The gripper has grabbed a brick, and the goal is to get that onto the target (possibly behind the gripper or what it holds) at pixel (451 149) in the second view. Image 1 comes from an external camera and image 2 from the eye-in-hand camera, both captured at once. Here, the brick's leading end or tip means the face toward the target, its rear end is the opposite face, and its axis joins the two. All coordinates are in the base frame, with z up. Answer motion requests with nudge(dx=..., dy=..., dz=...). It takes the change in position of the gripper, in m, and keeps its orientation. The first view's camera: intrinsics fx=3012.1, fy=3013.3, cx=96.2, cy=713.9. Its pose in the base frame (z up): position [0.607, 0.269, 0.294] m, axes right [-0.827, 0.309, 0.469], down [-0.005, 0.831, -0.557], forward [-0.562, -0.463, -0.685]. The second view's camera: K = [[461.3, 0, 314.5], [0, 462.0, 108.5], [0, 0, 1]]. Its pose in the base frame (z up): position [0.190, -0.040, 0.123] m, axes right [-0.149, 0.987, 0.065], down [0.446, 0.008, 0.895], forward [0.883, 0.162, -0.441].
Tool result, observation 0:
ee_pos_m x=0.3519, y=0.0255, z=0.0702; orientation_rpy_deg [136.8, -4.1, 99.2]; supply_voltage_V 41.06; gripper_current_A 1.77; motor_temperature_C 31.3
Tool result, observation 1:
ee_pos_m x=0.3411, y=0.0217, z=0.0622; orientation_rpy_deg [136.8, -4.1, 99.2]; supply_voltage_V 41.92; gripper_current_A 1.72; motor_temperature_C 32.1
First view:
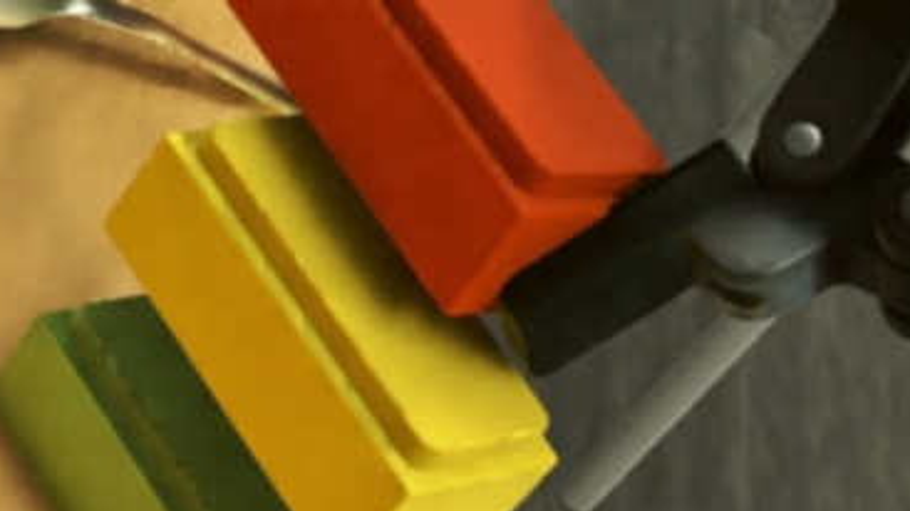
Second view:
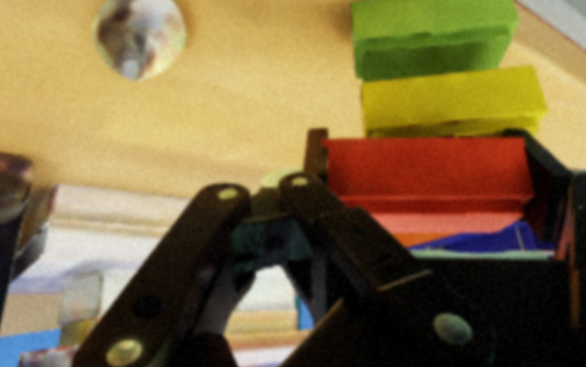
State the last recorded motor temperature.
32.1 C
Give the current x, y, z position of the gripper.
x=0.3411, y=0.0217, z=0.0622
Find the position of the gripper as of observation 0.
x=0.3519, y=0.0255, z=0.0702
